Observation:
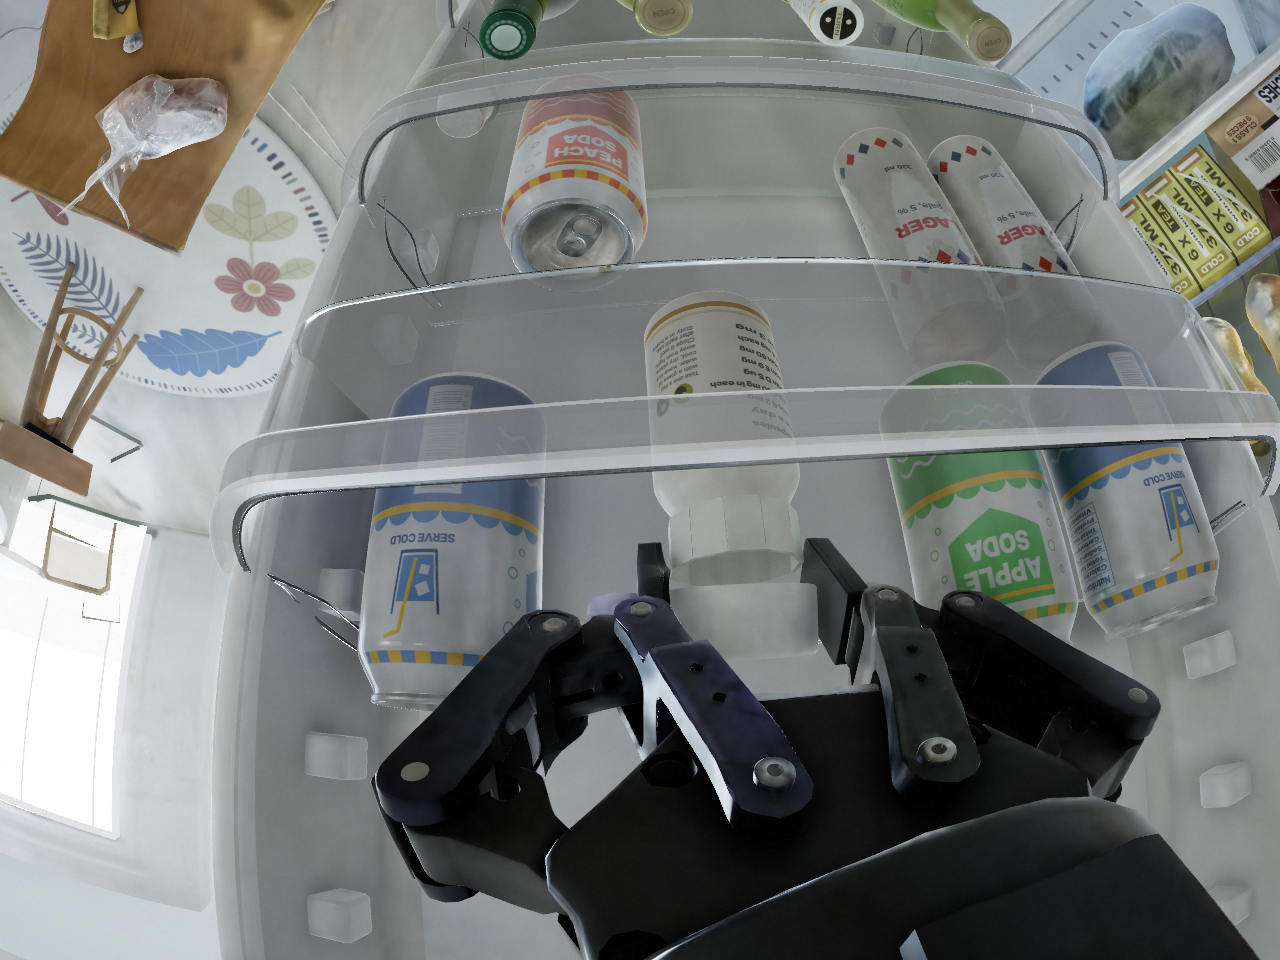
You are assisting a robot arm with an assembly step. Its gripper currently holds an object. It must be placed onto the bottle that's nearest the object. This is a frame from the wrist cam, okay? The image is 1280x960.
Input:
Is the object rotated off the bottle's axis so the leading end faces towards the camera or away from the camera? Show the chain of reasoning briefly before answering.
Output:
If it were straight, the object would be seen about 76° from end-on
It's seen about 86° from end-on
Its rear end leans 86 - 76 = 10° away from the camera, so its leading end points towards the camera
Answer: Towards
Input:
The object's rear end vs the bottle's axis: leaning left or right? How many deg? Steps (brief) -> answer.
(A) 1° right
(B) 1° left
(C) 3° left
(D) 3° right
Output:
Leading end at (737, 590)
10 mm back along its center line: (738, 626)
If it were straight, that would be at (740, 625)
The difference has a component of 1.9 px left
At about 3.63 px/mm, that's 1.9 / 3.63 = 0.5 mm
Its rear end leans asin(0.5 / 10) = 3° that way, so its leading end points right
Answer: C
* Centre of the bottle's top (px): (737, 571)
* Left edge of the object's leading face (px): (658, 593)
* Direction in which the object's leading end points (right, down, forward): [-0.01, -0.96, 0.27]
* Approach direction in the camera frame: [-0.04, -0.90, 0.42]
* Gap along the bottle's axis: 5.7 mm
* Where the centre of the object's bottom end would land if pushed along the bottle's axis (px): (735, 570)
